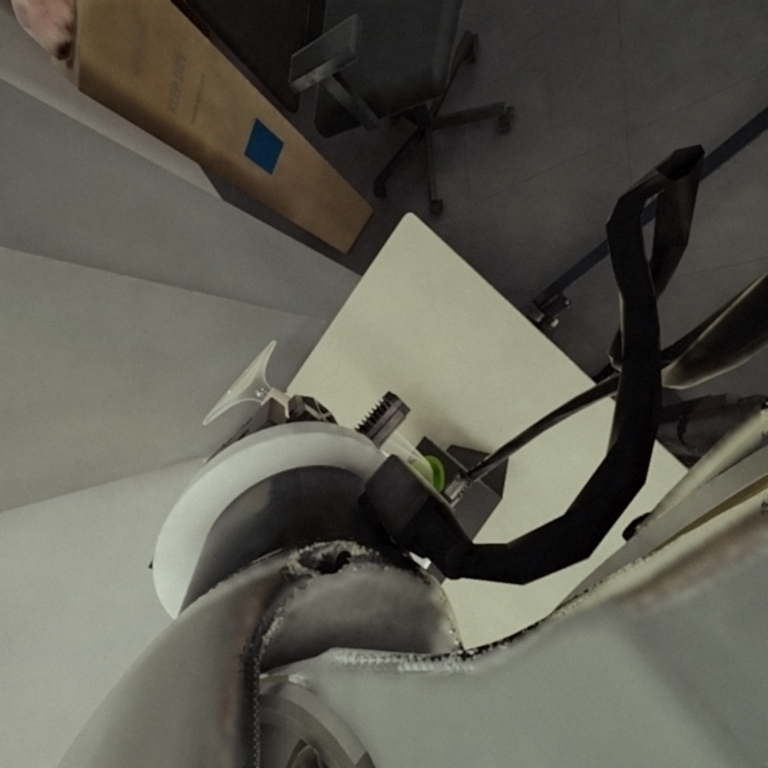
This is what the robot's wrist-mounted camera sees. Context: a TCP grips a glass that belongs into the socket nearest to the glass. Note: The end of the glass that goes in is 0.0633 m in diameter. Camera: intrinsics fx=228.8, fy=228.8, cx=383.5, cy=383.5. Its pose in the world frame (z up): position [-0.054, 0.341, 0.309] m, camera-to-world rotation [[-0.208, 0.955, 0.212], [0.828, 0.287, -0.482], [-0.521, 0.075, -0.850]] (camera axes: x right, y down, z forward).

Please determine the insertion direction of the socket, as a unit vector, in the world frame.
[0.45, 0.69, -0.57]

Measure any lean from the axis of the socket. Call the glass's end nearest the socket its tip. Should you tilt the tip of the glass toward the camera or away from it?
toward

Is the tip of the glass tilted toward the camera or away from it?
away

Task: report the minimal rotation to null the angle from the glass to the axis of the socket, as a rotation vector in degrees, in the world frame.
[9, -1, 6]
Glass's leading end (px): (409, 484)
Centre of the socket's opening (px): (417, 489)
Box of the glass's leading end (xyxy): [389, 457, 433, 516]
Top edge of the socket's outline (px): (431, 460)
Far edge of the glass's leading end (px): (394, 474)
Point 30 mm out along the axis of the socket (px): (394, 474)
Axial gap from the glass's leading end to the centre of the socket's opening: 0.91 cm
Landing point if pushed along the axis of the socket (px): (416, 488)
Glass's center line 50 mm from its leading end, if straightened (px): (370, 459)
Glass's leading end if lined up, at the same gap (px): (410, 484)
